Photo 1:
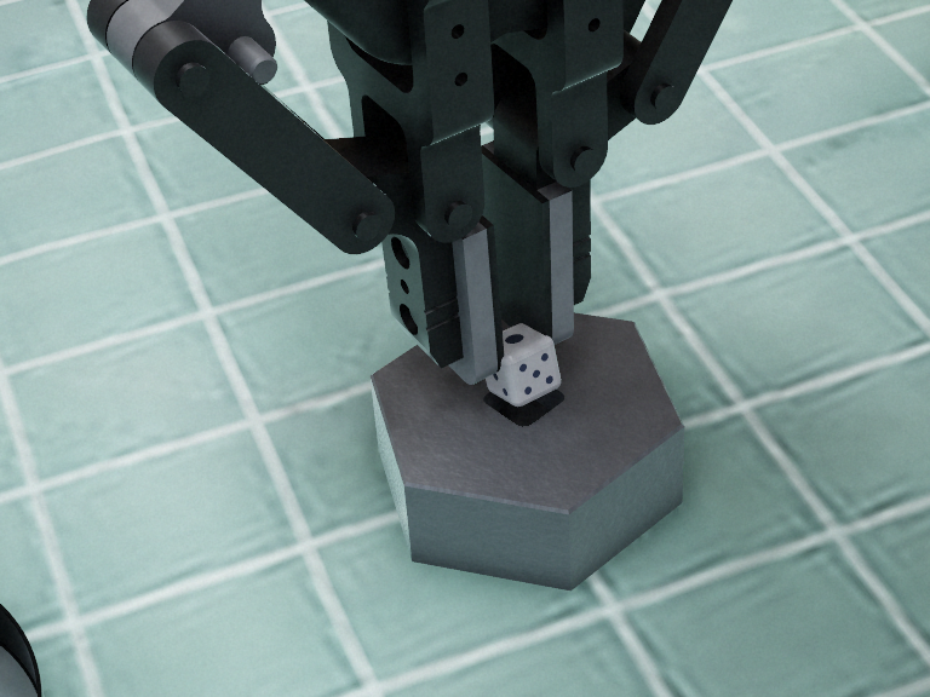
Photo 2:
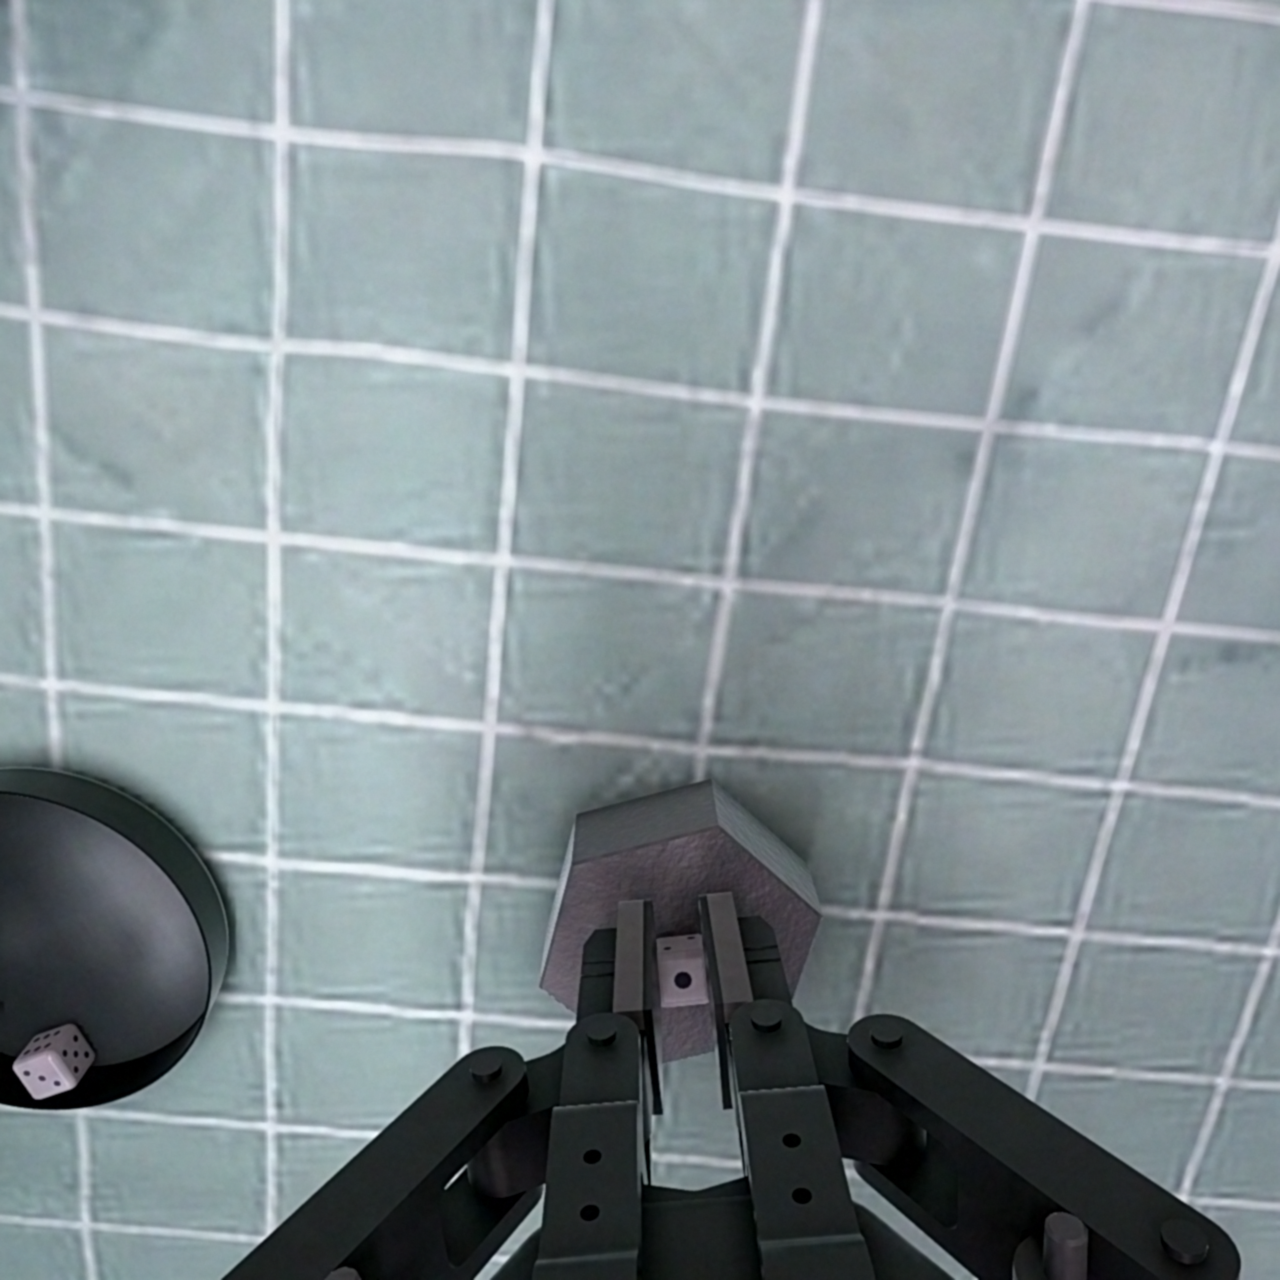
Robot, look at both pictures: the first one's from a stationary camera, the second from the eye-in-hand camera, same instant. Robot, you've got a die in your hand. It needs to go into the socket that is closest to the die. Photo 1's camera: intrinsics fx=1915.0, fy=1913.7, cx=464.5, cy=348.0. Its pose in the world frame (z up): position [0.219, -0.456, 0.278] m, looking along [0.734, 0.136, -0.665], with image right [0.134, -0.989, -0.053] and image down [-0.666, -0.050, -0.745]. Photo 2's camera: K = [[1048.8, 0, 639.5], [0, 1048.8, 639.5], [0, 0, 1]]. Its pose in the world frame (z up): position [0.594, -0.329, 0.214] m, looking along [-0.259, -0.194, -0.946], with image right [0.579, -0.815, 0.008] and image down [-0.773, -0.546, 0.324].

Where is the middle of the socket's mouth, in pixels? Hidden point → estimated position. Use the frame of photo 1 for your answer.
(524,398)
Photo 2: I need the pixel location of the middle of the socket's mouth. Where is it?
(679,953)
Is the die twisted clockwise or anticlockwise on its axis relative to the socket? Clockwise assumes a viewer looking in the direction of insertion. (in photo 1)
clockwise
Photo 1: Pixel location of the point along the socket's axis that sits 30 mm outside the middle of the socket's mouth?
(518,280)
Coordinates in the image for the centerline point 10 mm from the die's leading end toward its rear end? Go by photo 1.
(515,345)
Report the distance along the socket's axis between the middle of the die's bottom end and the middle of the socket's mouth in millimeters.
2.1 mm
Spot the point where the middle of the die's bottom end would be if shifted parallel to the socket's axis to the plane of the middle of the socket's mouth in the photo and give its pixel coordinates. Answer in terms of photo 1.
(525,398)
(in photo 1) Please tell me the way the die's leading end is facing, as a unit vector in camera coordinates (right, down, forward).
[0.20, 0.87, 0.46]
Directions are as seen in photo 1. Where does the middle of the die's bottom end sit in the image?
(525,390)
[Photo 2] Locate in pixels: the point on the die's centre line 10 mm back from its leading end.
(682,977)
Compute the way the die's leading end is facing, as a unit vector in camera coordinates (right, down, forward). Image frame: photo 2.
[0.02, -0.05, 1.00]
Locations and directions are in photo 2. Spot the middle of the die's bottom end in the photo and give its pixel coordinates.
(681,960)
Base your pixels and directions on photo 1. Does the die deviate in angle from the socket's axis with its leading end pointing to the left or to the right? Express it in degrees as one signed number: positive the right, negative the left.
8.5
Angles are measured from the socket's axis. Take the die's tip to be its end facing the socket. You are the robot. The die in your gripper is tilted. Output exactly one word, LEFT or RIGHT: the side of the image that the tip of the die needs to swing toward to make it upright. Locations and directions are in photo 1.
LEFT
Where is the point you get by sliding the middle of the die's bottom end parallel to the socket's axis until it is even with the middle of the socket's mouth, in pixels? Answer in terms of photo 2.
(681,954)
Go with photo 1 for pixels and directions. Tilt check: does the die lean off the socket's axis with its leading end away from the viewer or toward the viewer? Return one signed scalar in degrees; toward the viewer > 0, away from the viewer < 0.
13.8
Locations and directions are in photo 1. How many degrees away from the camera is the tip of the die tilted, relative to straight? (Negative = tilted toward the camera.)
-13.8°
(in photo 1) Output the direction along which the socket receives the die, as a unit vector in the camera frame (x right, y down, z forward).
[0.05, 0.74, 0.67]
